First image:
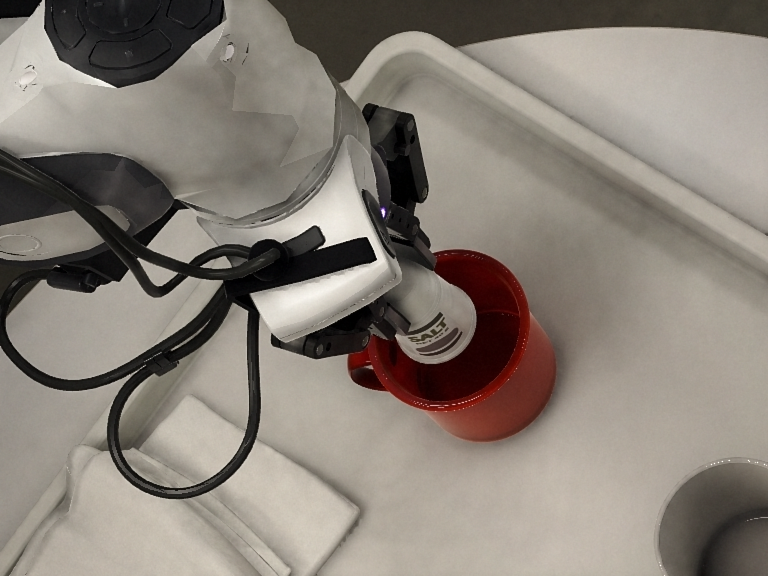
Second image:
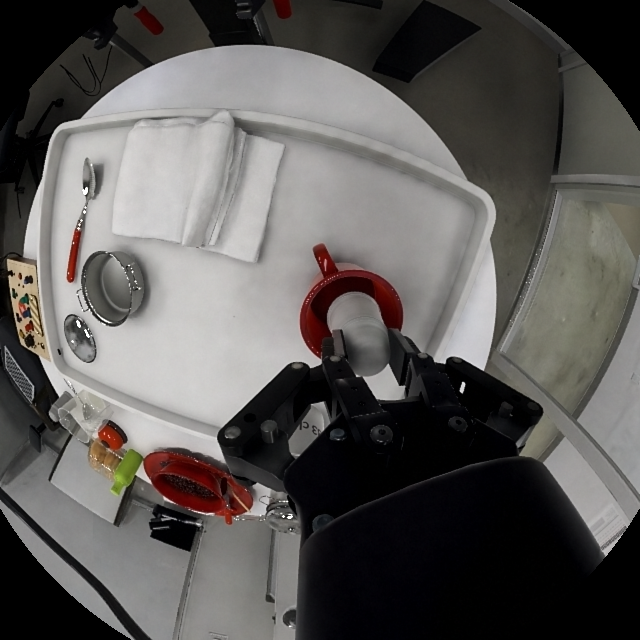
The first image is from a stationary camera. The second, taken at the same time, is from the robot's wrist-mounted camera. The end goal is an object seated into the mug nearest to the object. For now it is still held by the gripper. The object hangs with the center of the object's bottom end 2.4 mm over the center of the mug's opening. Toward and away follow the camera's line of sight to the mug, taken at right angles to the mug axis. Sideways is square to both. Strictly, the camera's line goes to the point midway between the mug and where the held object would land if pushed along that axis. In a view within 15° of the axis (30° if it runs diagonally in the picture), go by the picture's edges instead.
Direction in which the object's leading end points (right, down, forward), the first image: [0.34, 0.34, 0.88]
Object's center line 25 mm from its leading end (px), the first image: (421, 308)
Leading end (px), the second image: (353, 317)
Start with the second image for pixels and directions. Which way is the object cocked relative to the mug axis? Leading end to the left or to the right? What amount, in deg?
0°
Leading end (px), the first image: (436, 324)
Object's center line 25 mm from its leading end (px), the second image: (358, 329)
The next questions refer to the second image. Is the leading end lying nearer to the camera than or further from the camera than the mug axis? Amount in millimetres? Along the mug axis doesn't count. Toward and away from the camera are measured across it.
Nearer, 5.4 mm
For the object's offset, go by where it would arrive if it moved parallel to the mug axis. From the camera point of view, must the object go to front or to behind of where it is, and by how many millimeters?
To behind, 5.4 mm
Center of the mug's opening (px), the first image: (447, 327)
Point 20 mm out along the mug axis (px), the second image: (357, 332)
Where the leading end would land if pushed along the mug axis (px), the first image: (437, 325)
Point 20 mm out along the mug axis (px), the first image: (435, 315)
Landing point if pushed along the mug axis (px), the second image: (353, 316)
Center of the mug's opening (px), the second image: (353, 322)
